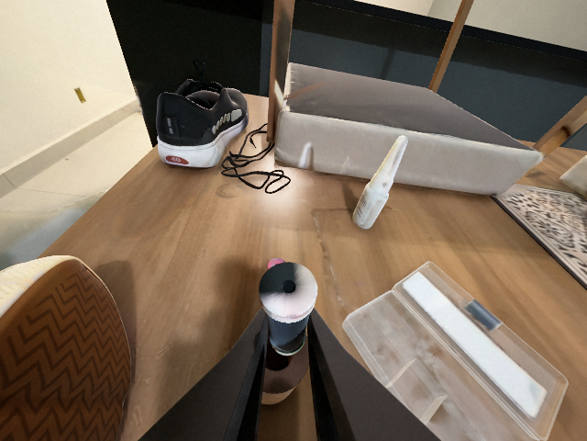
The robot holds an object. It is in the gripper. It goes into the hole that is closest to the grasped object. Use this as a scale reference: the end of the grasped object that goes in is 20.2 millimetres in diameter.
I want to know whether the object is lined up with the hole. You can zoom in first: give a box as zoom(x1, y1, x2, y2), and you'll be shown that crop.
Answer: zoom(220, 270, 360, 410)
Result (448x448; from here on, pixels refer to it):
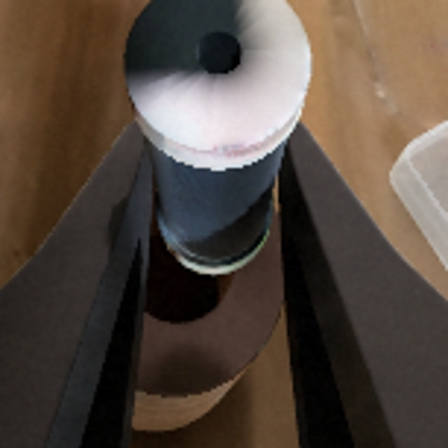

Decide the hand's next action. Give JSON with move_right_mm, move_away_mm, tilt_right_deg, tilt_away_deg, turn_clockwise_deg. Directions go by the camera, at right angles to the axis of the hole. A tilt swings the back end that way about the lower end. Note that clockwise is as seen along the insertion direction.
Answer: {"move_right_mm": -3.4, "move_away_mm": -4.4, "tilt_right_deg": 5, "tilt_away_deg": 6, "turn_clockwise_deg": 0}

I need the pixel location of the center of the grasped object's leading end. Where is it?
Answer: (214, 208)

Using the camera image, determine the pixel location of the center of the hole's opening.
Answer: (179, 253)

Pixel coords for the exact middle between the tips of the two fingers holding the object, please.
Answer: (215, 152)

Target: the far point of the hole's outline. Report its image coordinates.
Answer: (200, 196)

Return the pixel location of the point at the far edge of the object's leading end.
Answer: (233, 151)

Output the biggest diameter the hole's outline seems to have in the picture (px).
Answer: 131

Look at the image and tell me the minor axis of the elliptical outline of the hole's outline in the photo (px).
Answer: 114

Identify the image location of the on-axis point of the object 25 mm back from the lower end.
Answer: (215, 162)

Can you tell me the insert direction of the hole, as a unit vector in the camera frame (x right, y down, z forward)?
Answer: [-0.15, 0.71, 0.69]

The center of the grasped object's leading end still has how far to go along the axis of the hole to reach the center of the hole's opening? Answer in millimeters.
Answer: 16 mm

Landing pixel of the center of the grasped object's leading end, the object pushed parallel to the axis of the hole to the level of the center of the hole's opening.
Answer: (204, 236)
